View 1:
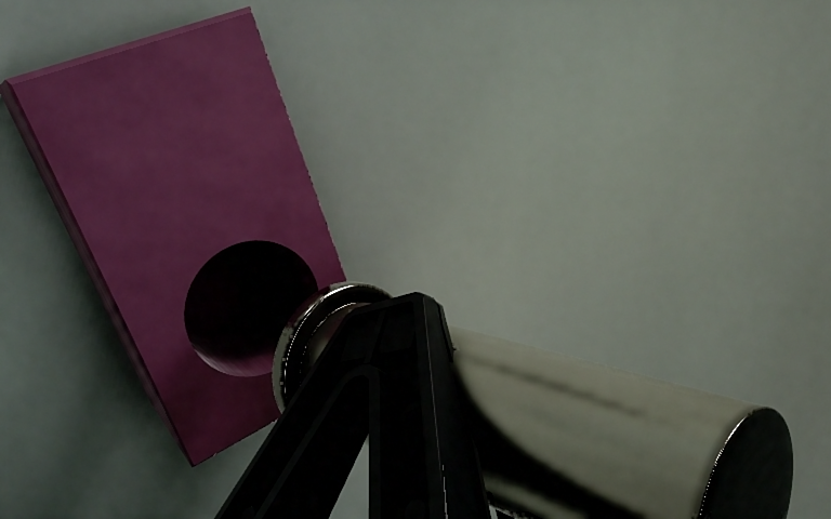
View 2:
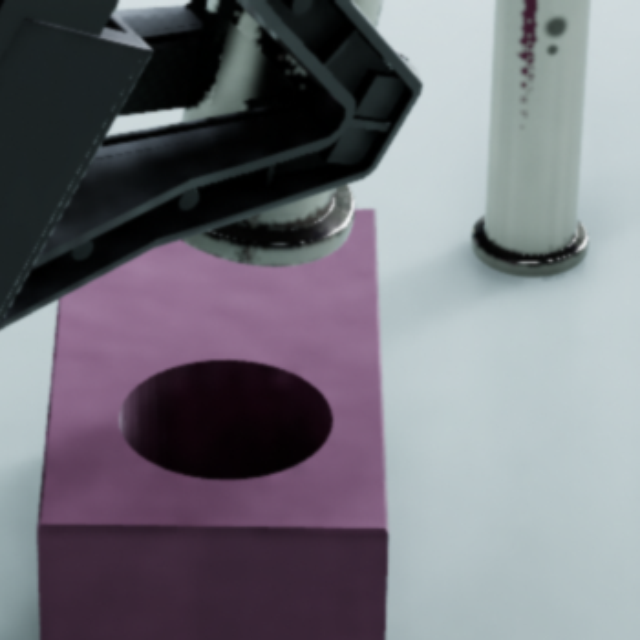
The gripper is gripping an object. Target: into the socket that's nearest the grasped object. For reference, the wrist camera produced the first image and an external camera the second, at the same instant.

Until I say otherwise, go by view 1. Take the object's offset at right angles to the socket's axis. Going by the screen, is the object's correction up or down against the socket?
The correction is up on the screen.

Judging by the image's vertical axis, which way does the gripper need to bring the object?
Up

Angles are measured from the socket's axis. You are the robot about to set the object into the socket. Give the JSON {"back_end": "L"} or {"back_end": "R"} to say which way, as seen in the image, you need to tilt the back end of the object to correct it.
{"back_end": "L"}

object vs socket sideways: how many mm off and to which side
3.1 mm, right

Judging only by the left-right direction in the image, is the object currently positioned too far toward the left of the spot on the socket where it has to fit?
No
